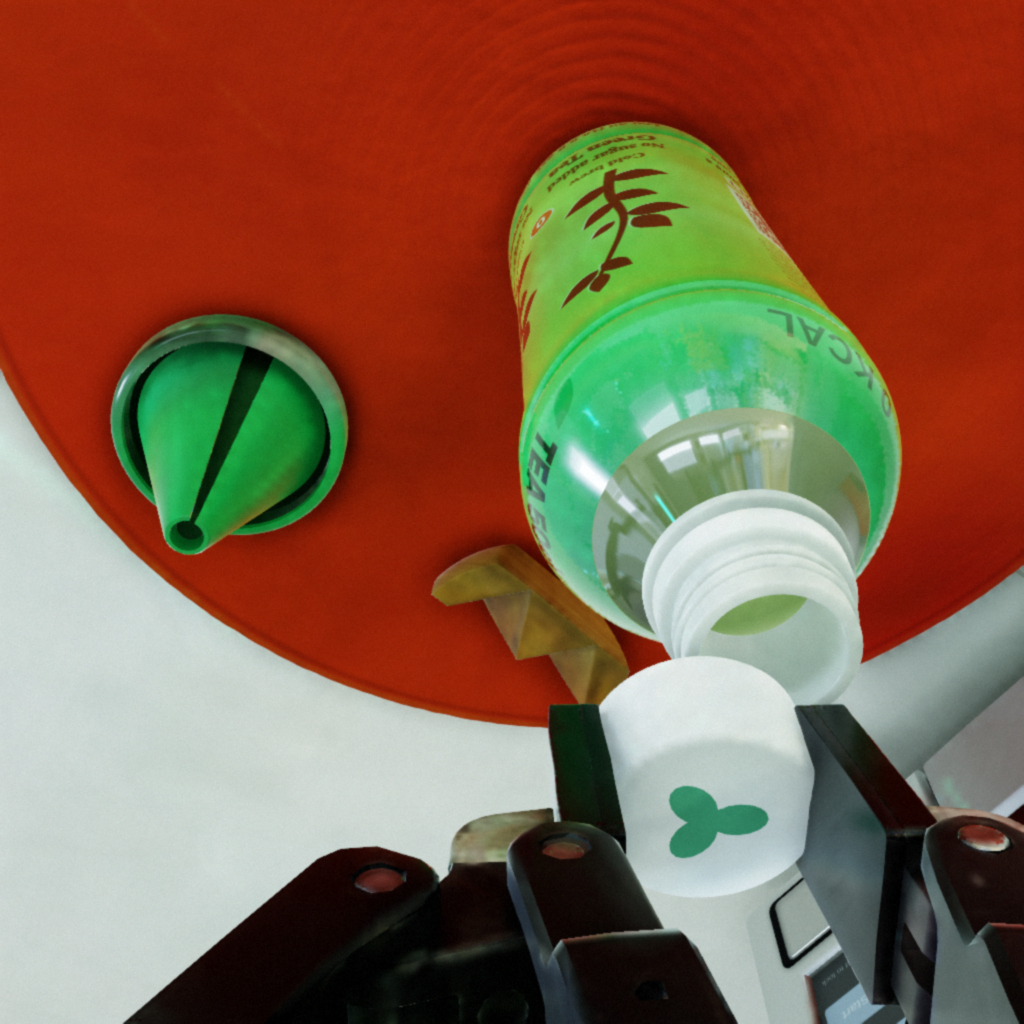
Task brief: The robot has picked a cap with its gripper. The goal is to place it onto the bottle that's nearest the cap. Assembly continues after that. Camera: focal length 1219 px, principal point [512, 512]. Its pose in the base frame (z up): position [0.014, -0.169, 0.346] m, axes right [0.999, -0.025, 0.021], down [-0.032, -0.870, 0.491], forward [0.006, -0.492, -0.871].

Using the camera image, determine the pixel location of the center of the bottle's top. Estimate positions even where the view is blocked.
[773, 658]
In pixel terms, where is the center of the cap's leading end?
[691, 738]
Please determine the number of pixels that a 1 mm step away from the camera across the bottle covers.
5.7
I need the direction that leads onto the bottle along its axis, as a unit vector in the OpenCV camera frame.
[-0.02, -0.49, 0.87]
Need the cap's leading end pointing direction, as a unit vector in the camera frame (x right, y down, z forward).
[-0.02, -0.51, 0.86]
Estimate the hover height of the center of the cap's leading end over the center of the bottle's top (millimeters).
3.6 mm
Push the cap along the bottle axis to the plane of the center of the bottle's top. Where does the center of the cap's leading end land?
[688, 722]
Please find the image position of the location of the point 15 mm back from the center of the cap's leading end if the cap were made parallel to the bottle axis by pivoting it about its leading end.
[709, 812]
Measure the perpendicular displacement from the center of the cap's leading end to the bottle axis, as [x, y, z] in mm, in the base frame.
[11.5, 10.9, 0.0]
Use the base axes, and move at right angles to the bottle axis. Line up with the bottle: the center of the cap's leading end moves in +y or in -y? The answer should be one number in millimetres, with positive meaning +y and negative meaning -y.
10.9
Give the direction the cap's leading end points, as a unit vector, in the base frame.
[0.00, 0.02, -1.00]
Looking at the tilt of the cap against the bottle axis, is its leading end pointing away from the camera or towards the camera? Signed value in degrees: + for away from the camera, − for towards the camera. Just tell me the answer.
-1.0
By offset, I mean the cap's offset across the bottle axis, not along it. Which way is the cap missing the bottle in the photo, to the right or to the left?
It's missing it to the left.
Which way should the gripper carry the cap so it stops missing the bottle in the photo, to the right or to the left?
It should carry it to the right.
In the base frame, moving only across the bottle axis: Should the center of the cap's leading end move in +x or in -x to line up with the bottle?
+x
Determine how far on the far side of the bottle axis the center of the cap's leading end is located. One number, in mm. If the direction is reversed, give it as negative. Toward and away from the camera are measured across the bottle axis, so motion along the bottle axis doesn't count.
7.3
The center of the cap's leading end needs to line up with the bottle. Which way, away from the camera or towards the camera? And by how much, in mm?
towards, 7.3 mm
